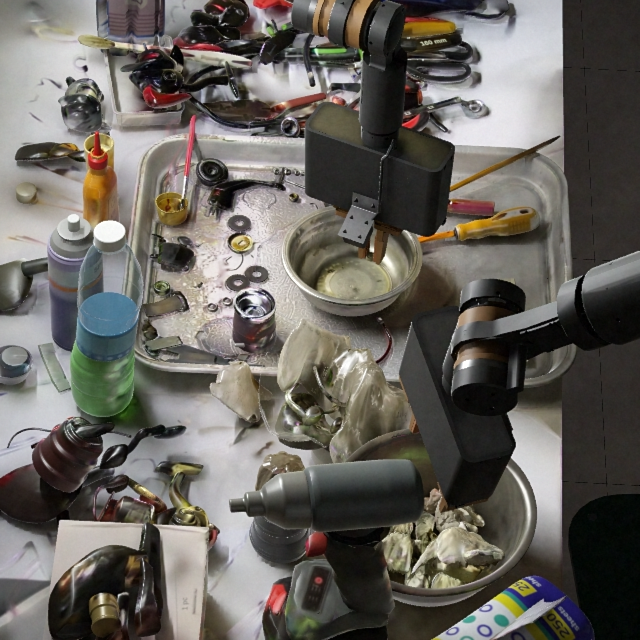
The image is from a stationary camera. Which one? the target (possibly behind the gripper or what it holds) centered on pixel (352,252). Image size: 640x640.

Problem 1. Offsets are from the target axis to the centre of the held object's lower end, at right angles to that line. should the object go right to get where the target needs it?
no
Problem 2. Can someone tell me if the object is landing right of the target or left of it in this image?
It's landing right of it.
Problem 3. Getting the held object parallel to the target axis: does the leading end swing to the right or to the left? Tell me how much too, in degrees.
Unclear from this view: probably between 26 deg left and 7 deg right. I'd look again from closer, or from another side.
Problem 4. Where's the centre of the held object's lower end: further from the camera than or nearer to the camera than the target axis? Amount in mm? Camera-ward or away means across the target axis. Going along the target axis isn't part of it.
Nearer, 8.7 mm
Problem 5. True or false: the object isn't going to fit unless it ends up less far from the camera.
False
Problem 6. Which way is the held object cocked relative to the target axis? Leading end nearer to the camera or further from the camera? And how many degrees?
Can't tell exactly from this view: probably between 12 deg nearer and 22 deg further. I'd look again from closer, or from another side.
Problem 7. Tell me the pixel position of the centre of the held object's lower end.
(370, 258)
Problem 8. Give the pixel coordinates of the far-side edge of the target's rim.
(355, 207)
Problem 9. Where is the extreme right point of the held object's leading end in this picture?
(375, 258)
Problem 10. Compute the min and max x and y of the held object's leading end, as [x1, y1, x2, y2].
[365, 254, 375, 261]
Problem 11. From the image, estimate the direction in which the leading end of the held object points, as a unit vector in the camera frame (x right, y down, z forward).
[-0.04, 0.71, 0.70]
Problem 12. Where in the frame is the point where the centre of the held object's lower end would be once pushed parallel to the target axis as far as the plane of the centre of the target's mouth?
(370, 260)
